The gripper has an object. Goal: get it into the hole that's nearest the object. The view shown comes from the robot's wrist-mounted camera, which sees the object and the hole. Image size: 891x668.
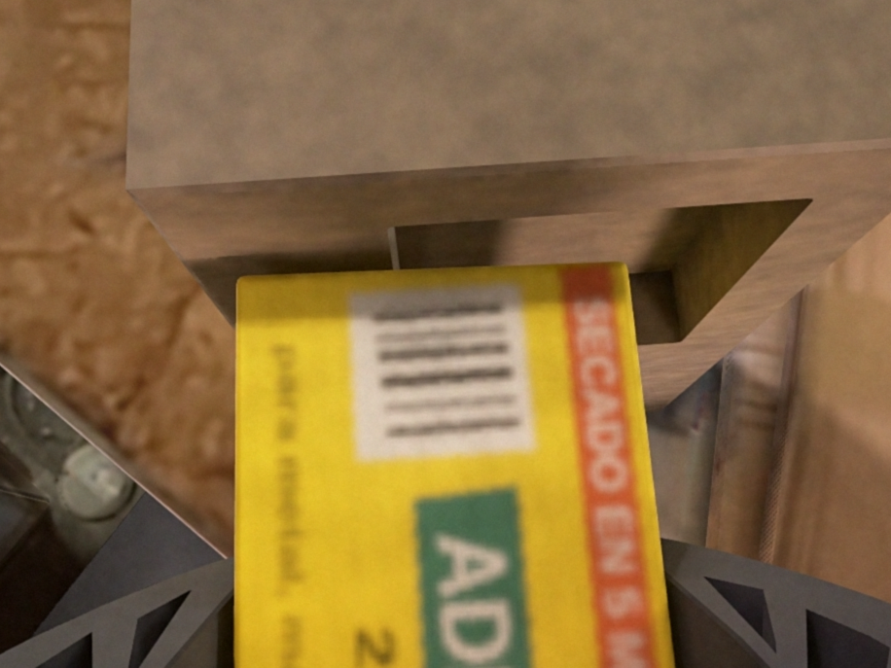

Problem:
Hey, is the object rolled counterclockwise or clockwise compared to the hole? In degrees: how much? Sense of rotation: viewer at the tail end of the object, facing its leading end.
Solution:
1° clockwise

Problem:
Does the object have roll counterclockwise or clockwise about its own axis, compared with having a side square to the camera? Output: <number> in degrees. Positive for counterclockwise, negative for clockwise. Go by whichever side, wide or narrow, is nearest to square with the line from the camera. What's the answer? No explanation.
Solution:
-1

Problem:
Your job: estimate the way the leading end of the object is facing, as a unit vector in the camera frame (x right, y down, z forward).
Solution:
[-0.07, -0.95, 0.30]

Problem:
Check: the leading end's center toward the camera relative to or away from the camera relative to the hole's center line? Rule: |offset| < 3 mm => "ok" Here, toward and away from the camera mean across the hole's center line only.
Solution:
ok

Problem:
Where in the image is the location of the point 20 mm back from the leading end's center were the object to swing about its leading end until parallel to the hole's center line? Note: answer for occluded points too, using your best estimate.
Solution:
(440, 482)

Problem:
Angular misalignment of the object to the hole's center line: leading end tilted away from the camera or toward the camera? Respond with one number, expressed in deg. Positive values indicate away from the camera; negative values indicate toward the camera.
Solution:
0

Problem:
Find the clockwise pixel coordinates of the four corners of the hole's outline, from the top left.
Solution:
(386, 226), (815, 197), (680, 342), (406, 361)

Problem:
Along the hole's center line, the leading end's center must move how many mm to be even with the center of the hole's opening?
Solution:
2.1 mm

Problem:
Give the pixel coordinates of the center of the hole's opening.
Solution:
(566, 297)

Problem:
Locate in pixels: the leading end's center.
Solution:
(430, 330)
